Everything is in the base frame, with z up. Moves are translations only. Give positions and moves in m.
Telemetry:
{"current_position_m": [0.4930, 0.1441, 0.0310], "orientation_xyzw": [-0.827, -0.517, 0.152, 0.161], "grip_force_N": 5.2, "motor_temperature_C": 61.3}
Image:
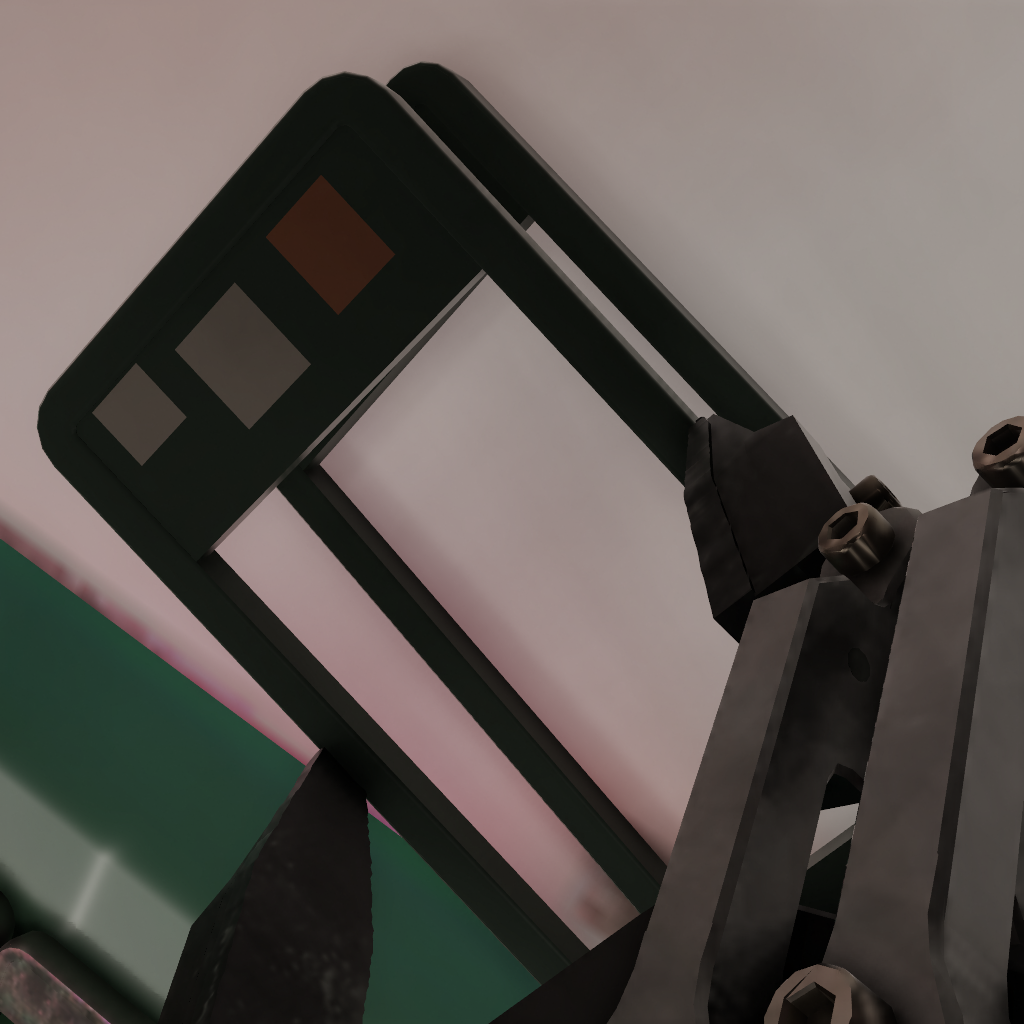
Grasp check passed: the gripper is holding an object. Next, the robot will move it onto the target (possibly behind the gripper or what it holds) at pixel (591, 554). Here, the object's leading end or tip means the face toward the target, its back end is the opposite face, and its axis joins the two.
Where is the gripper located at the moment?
[0.4930, 0.1441, 0.0310]
